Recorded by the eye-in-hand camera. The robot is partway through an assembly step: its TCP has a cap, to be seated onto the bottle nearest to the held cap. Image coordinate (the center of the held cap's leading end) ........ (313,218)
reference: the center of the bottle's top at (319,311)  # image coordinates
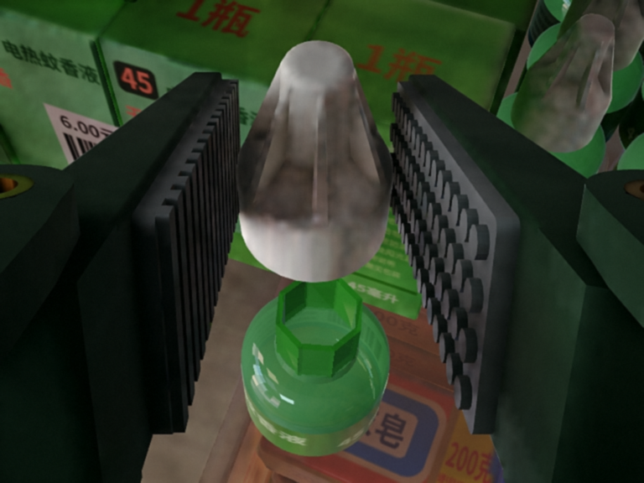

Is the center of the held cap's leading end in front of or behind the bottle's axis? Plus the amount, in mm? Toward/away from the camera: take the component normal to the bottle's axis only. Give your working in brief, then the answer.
Bottom at (313,218), bottle at (319,311)
Gap along the axis ≈ 42.4 mm
Pushed straight on, it lands at (308,319)
Its miss has a component of 8.9 px toward the viewer
Scale that way ≈ 3.82 px/mm
Offset = 8.9 / 3.82 = 2.3 mm
Final answer: In front, 2.3 mm
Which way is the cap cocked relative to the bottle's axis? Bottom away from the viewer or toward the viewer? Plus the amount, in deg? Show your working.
If it were straight, the cap would be seen about 34° from end-on
It's seen about 33° from end-on
Its upper end leans 34 - 33 = 1° toward the viewer, so its bottom points away from the viewer
Final answer: Away, 1 degree
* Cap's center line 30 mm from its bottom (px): (316,107)
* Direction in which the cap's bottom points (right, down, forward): [-0.03, 0.52, 0.85]
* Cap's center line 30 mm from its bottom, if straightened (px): (319,104)
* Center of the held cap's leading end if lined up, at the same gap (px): (327,208)
